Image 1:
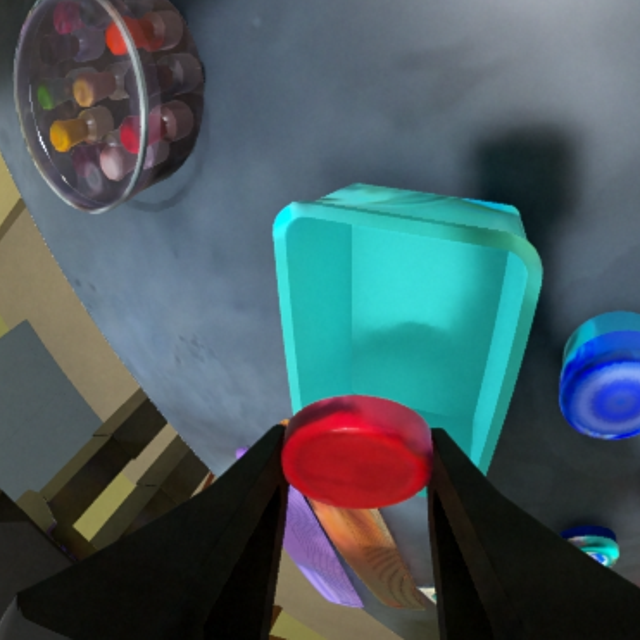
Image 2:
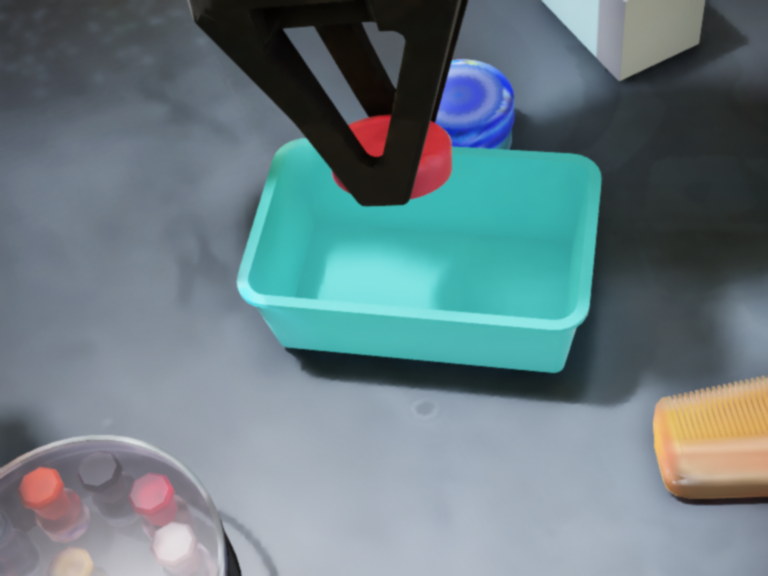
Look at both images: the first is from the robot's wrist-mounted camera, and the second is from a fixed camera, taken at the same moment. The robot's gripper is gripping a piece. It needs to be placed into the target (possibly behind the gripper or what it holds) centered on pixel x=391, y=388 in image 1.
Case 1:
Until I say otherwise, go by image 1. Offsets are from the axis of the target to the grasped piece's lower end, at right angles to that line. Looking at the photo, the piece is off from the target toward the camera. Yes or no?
Yes

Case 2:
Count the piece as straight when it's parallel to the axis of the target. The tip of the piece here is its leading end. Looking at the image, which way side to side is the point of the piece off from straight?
Left

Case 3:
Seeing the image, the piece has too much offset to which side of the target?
The left

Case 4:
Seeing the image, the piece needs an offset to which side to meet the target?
The right

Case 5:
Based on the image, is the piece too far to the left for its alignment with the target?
Yes
